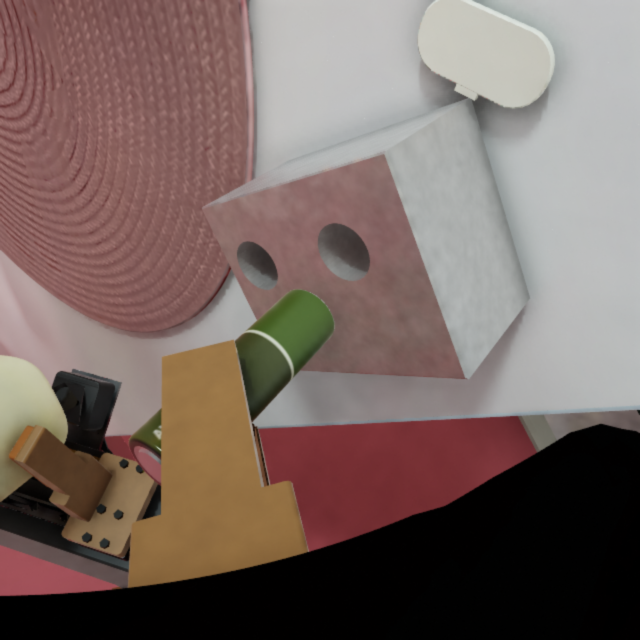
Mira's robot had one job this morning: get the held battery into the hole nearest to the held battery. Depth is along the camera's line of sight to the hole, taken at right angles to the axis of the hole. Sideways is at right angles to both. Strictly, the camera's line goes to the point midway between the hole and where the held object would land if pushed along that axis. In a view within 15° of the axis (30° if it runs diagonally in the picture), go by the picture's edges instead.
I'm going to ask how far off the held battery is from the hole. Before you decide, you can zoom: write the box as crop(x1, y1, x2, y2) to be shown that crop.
crop(180, 100, 460, 380)
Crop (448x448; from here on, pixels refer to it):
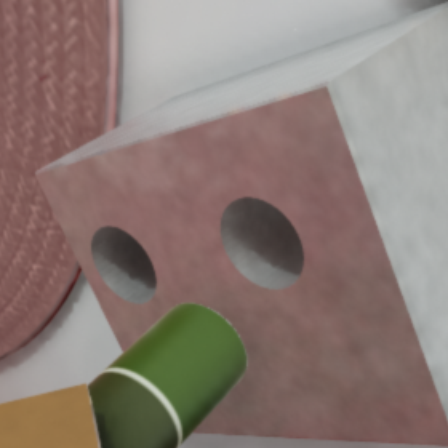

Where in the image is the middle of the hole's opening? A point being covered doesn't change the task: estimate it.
[261, 244]

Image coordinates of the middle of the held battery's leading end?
[213, 336]

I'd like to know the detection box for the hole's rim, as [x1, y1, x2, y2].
[220, 197, 303, 289]

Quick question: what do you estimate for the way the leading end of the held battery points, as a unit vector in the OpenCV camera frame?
[0.55, -0.57, 0.61]

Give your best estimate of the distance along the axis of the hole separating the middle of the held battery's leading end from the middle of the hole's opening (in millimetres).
21 mm

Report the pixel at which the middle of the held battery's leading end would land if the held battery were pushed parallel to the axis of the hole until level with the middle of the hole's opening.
[293, 270]

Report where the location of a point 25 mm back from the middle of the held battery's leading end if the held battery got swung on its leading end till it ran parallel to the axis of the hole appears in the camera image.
[94, 436]

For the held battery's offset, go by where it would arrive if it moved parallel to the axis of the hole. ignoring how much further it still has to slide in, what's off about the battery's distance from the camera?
it's too close

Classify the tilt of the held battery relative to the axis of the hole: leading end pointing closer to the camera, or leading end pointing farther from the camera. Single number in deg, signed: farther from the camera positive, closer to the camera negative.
0

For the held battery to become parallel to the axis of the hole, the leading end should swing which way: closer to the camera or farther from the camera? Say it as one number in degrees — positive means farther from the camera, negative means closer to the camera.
0

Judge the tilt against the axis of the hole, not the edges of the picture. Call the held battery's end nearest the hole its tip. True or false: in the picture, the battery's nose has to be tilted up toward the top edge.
False

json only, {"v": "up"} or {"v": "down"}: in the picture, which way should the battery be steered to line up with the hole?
{"v": "up"}

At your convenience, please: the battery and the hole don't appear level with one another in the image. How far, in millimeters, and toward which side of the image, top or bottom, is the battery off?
Toward the bottom, 6 mm
